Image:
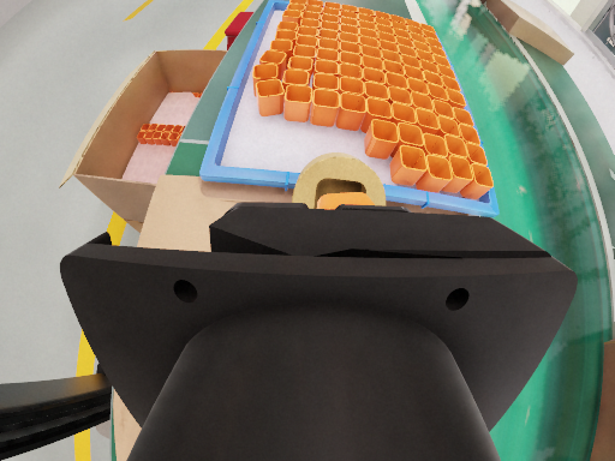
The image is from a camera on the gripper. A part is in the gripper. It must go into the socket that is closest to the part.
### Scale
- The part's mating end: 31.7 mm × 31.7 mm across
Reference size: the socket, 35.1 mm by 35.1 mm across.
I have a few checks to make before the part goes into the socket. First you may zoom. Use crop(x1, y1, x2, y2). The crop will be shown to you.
crop(270, 170, 400, 300)
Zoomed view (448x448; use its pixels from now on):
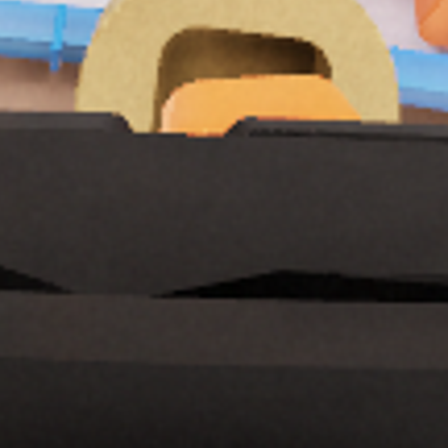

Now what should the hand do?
Turn the part 11° clockwise, as seen from its tail end. Then push it straight in.

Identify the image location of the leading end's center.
[256, 164]

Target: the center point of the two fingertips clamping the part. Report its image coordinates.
[168, 221]

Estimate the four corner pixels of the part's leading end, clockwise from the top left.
[159, 82], [342, 70], [345, 241], [173, 253]

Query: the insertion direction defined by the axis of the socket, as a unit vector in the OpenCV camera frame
[0.03, -0.36, 0.93]

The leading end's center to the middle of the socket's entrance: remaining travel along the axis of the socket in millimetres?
Hard to tell at this size: probably 20 to 40 mm. A closer look would help.

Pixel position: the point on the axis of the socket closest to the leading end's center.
[253, 162]

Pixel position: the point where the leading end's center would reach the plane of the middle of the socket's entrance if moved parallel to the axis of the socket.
[242, 118]
